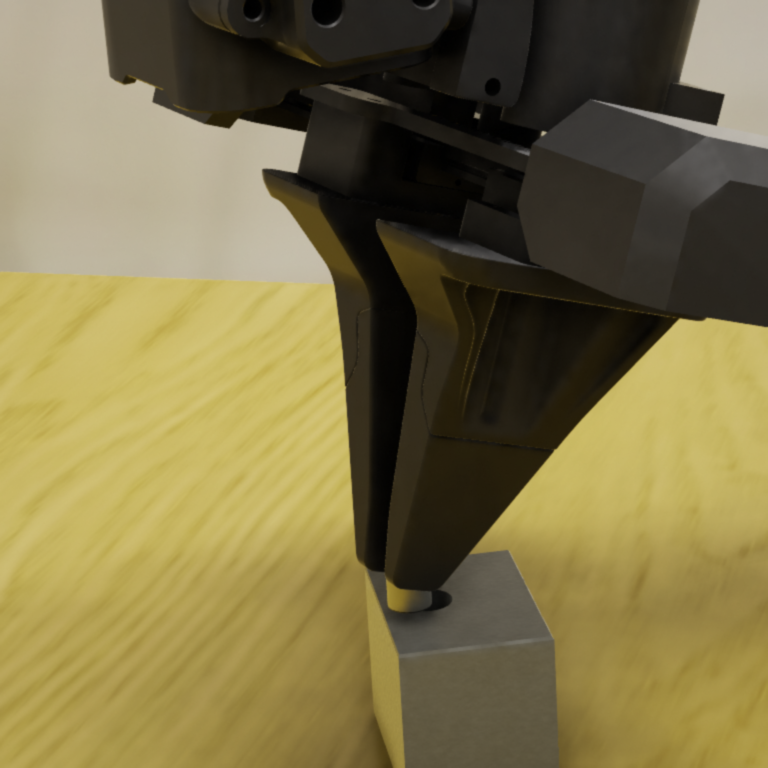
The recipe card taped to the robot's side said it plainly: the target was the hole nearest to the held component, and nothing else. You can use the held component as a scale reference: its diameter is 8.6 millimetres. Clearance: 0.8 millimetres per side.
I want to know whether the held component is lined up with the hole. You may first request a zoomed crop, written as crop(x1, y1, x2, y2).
crop(330, 550, 460, 680)
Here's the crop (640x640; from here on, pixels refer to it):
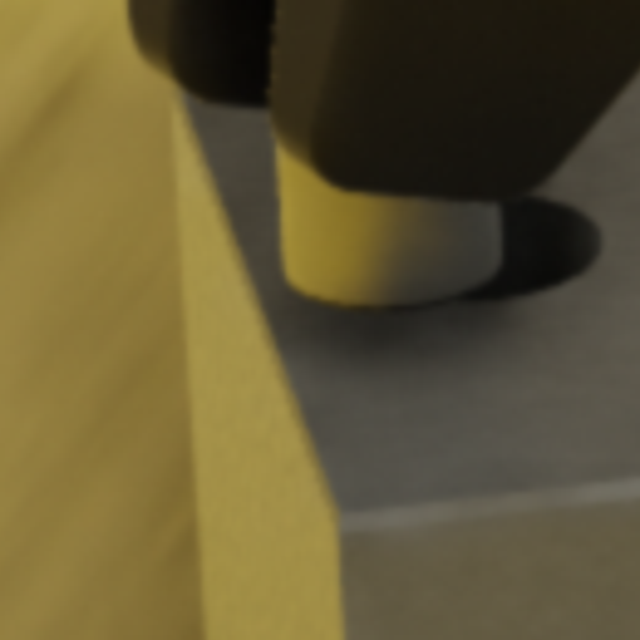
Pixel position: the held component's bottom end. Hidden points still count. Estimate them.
x=393, y=271
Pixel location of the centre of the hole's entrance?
x=475, y=247
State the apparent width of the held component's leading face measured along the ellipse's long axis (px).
217 px
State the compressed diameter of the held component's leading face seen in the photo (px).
86 px
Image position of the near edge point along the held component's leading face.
x=395, y=315
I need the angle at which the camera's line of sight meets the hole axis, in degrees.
65°
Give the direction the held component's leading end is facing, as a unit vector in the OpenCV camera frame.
[0.05, 0.95, 0.32]
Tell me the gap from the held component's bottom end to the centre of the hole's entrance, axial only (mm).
1 mm
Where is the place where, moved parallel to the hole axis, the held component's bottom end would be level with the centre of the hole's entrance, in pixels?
x=394, y=296
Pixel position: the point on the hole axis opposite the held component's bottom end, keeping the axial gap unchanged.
x=473, y=222
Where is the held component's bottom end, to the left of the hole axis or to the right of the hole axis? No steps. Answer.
left
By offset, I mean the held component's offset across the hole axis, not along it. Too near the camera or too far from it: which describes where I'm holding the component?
Too near the camera.
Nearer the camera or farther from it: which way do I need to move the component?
Farther from it.
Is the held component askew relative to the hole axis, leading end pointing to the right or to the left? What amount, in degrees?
0°
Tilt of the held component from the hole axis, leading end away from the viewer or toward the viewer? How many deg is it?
toward, 2°
